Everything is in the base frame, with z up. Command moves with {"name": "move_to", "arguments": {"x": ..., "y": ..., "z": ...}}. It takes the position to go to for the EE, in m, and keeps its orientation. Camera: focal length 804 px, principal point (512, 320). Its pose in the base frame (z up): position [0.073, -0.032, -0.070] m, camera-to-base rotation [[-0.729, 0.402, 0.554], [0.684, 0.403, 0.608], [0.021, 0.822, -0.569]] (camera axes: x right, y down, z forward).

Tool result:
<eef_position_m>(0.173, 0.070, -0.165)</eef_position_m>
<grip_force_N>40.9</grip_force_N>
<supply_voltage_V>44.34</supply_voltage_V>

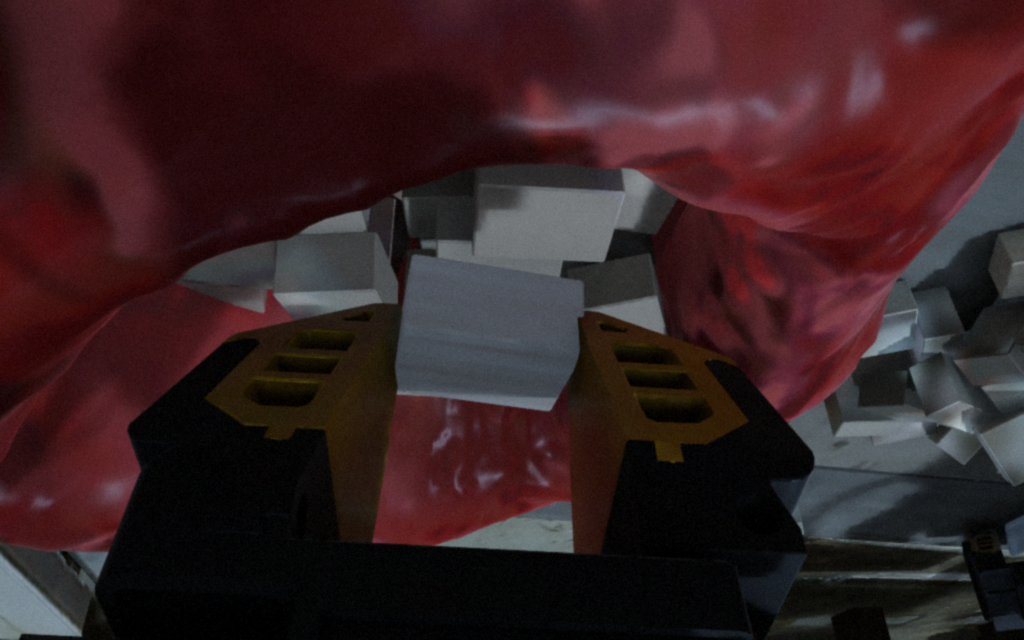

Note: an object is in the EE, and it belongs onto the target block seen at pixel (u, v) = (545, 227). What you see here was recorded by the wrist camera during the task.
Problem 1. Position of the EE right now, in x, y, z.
(0.173, 0.070, -0.165)
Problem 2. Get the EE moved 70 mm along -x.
{"name": "move_to", "arguments": {"x": 0.103, "y": 0.070, "z": -0.165}}
